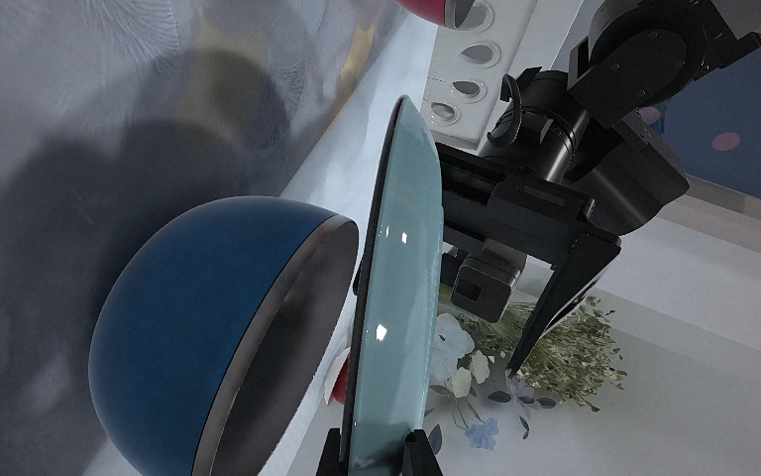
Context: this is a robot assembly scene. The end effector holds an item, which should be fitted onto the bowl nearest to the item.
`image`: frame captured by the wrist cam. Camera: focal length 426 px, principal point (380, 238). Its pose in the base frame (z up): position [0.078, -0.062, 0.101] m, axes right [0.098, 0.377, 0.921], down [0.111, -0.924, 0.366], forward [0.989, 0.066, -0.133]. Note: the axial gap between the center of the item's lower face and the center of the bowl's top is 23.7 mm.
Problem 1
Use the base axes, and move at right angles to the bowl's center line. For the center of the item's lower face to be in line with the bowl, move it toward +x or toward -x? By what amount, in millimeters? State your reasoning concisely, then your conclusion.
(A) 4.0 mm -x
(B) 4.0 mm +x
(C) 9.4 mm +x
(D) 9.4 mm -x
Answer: Move toward the bottom of the picture ≈ 30.5 mm, along [-0.17, -0.99, 0.00]
Move away from the viewer ≈ -4.3 mm, along [0.99, -0.17, 0.00]
x: 30.5 × -0.17 + -4.3 × 0.99 = -9.4 mm
Final answer: D

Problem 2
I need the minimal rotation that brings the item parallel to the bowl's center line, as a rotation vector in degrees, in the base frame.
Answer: [15, -1, 0]

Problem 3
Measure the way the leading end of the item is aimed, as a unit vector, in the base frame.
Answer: [-0.02, -0.26, -0.96]

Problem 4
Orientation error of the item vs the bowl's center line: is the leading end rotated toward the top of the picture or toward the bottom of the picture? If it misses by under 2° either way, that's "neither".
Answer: Down

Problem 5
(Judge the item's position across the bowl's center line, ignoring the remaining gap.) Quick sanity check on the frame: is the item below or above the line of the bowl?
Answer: Above

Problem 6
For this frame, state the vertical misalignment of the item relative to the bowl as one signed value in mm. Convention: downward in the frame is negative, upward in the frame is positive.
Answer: +30.5 mm

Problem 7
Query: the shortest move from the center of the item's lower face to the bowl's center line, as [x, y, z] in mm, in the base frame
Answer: [-9.5, -29.3, 0.0]

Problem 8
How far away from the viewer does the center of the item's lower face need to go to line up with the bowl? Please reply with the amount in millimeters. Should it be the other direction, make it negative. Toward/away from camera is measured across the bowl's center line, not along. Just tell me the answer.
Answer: -4.3

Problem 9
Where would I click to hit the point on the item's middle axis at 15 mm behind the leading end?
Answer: (415, 315)

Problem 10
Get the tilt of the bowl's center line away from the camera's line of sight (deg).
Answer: 79

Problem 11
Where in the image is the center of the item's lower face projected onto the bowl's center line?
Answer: (351, 379)

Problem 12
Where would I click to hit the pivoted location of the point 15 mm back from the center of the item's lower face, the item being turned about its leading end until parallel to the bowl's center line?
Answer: (412, 325)

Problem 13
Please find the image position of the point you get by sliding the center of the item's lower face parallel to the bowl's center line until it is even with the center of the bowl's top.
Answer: (331, 290)
